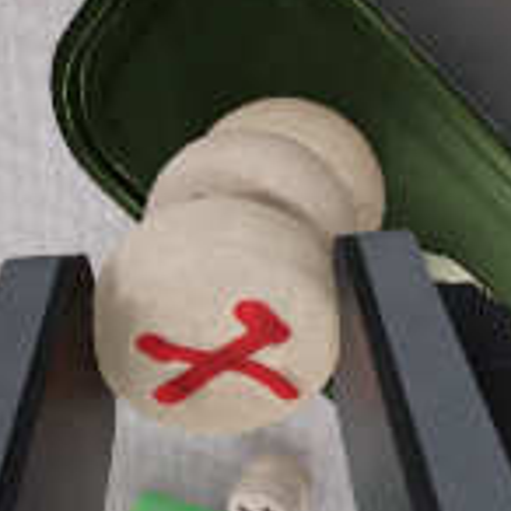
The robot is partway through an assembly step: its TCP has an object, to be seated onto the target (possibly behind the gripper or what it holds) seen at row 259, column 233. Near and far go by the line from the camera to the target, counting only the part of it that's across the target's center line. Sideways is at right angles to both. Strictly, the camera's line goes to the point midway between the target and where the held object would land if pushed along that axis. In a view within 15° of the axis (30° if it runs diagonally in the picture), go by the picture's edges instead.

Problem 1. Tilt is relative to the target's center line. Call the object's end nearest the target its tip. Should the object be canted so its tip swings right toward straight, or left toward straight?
Right
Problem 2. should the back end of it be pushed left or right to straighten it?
left
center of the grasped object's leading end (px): (217, 288)
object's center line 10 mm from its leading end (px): (219, 354)
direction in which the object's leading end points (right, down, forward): [-0.07, -0.56, 0.83]
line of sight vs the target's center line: 42 degrees
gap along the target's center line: 5.6 mm
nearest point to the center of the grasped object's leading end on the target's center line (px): (212, 288)
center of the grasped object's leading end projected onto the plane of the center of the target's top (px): (238, 259)
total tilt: 24 degrees
